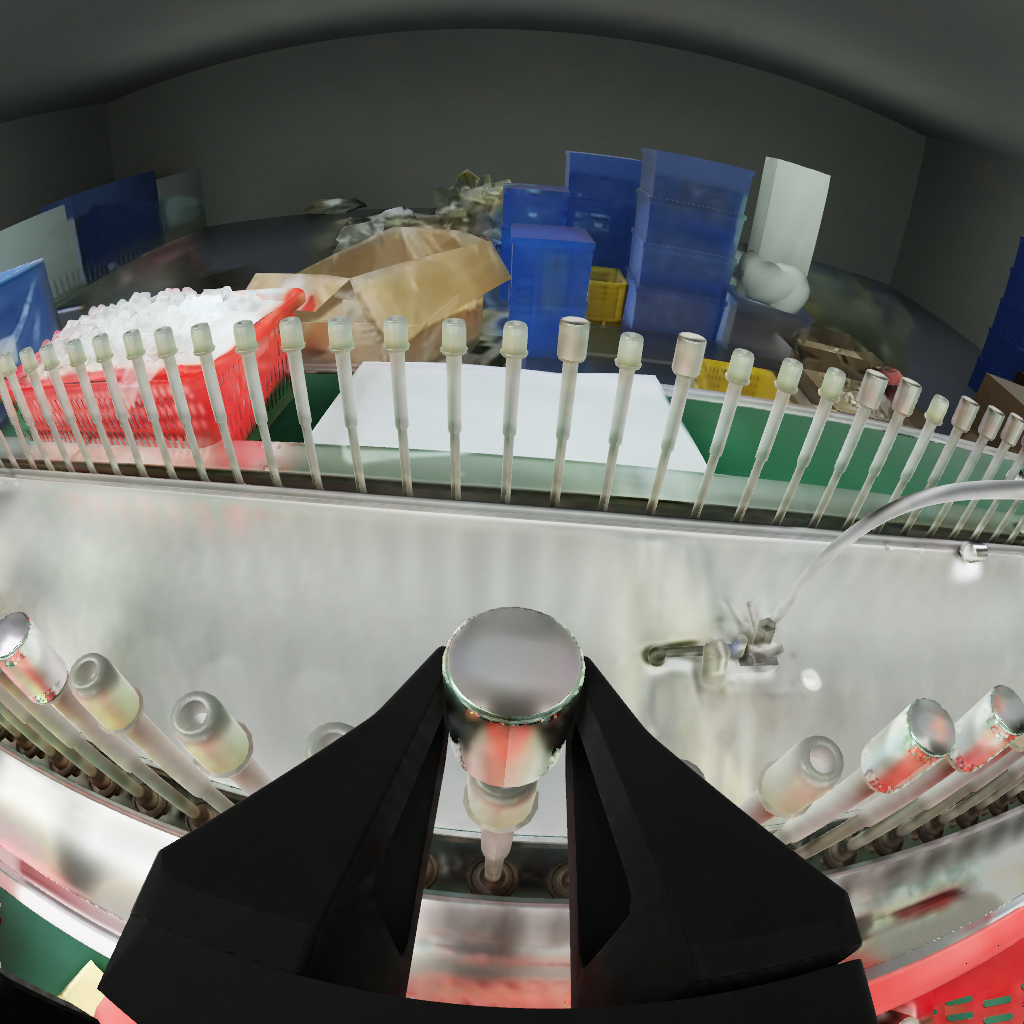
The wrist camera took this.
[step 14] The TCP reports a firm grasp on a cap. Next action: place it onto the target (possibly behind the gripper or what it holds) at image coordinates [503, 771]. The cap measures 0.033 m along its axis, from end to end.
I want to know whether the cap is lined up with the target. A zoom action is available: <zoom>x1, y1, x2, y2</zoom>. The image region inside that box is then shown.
<zoom>350, 610, 590, 850</zoom>
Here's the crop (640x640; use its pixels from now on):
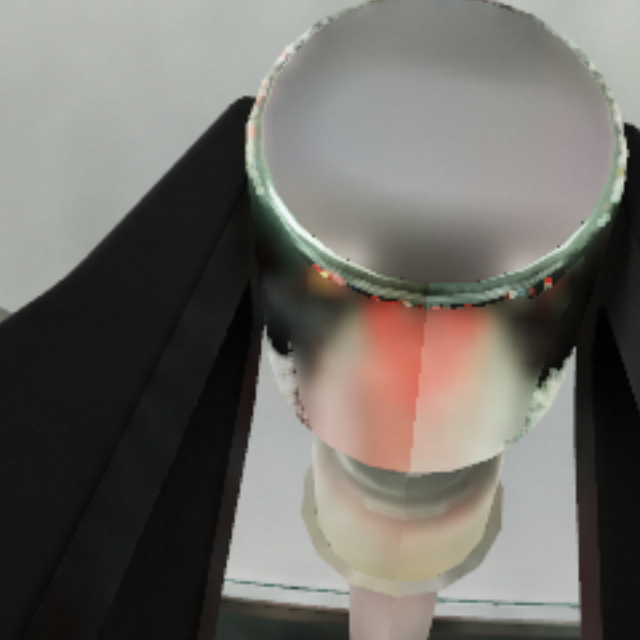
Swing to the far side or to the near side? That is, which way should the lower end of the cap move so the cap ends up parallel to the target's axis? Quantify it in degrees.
Far side, 2°
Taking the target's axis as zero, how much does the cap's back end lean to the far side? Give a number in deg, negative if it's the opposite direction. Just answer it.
2
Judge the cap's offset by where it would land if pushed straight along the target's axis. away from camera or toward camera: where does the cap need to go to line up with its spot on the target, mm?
away from camera, 2.2 mm
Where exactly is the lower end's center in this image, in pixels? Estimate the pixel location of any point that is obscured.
(418, 334)
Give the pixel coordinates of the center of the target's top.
(410, 431)
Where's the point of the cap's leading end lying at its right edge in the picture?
(569, 348)
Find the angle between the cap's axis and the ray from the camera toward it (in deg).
25°
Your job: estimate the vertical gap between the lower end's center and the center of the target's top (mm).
31.5 mm
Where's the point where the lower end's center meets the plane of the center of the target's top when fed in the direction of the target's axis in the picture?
(405, 449)
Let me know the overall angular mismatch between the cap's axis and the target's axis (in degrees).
2°
